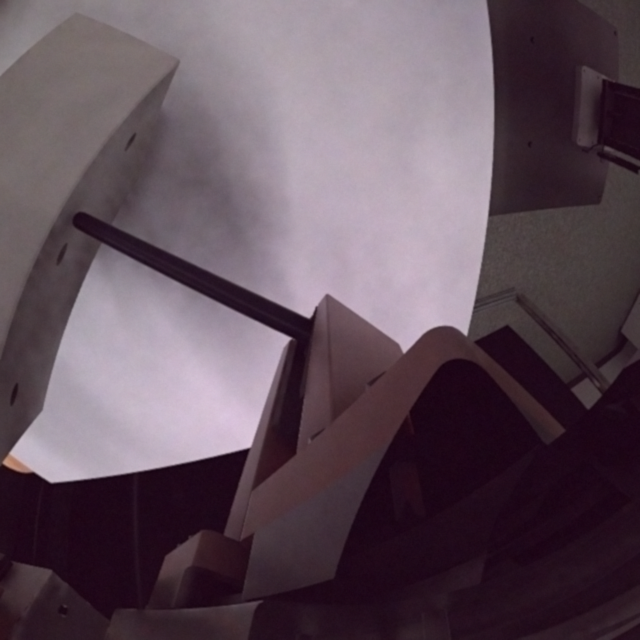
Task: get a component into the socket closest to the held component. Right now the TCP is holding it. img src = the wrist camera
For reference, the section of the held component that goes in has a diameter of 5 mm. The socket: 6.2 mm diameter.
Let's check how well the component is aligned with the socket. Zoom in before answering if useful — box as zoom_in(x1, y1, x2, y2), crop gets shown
zoom_in(10, 130, 190, 310)
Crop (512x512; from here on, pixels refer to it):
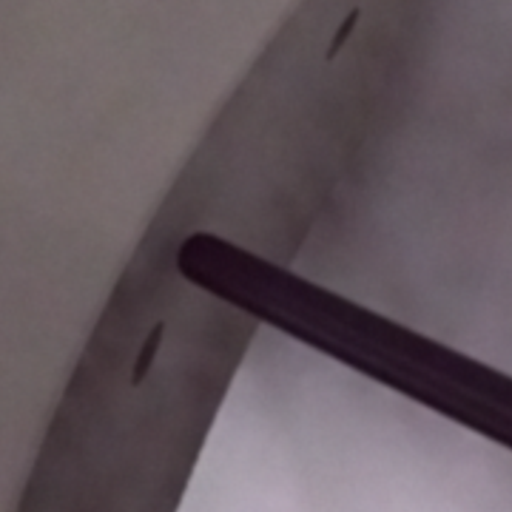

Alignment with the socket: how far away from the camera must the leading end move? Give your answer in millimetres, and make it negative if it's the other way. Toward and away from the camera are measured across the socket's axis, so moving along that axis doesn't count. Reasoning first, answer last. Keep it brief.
Leading end at (181, 247), socket at (147, 353)
Gap along the axis ≈ 0.3 mm
Pushed straight in, it lands at (178, 246)
Its miss has a component of 16.9 px toward the camera
Scale that way ≈ 2.73 px/mm
Offset = 16.9 / 2.73 = 6.2 mm
=> 6.2

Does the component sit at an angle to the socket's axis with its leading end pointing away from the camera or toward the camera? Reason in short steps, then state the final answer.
If it were straight, the component would be seen about 75° from end-on
It's seen about 69° from end-on
Its rear end leans 75 - 69 = 6° toward the camera, so its leading end points away from the camera
=> away
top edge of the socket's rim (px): (162, 320)
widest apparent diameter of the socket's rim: 72 px
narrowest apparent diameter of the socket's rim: 16 px
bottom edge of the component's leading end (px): (170, 270)
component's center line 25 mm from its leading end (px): (436, 375)
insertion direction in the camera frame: [-0.74, -0.37, -0.56]
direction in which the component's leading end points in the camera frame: [-0.79, -0.40, -0.47]
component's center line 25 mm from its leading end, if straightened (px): (437, 373)
